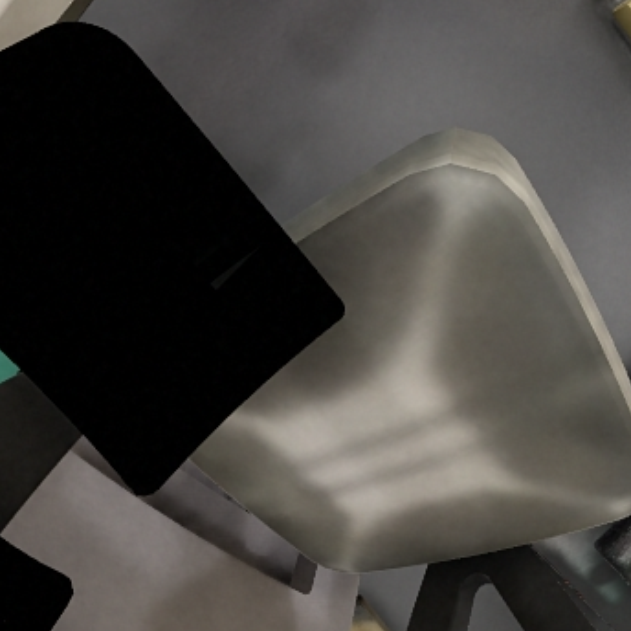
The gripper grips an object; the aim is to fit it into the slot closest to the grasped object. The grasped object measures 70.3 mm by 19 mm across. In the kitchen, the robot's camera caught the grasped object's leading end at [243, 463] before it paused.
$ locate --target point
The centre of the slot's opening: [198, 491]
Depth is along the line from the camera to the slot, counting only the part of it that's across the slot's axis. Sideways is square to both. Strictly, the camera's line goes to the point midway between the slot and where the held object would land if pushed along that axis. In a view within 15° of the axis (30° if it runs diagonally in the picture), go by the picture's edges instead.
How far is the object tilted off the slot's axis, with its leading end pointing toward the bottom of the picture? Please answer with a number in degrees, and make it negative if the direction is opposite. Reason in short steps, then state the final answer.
Leading end at [243, 463]
50 mm back along its center line: [450, 389]
If it were straight, that would be at [404, 321]
The difference has a component of 82.3 px toward the bottom of the picture
At about 6.39 px/mm, that's 82.3 / 6.39 = 12.9 mm
Its back end leans asin(12.9 / 50) = 15° that way, so its leading end points toward the top of the picture
Answer: -15

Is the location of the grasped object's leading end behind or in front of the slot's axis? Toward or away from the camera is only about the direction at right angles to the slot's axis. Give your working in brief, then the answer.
Leading end at [243, 463], slot at [198, 491]
Gap along the axis ≈ 16.4 mm
Pushed straight in, it lands at [211, 491]
Its miss has a component of 9.1 px away from the viewer
Scale that way ≈ 3.37 px/mm
Offset = 9.1 / 3.37 = 2.7 mm
Answer: Behind

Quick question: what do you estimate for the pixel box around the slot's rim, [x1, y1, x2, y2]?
[48, 375, 326, 597]

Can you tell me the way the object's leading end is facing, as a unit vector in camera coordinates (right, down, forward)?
[-0.78, 0.36, 0.52]
